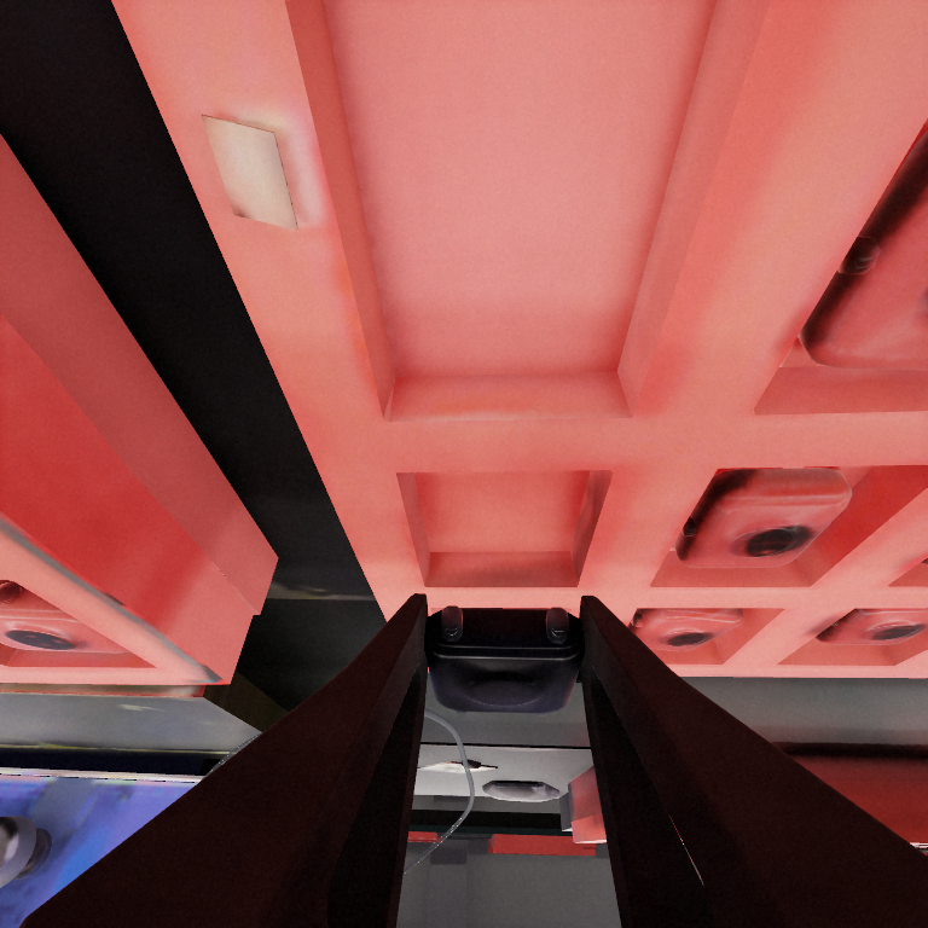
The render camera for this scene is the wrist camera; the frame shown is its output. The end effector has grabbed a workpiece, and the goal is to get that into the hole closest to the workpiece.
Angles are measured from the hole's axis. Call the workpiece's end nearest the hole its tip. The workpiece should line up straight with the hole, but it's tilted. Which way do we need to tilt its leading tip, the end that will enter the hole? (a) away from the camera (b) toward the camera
b
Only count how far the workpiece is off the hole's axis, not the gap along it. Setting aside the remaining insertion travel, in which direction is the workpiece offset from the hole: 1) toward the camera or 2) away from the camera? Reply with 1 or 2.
2
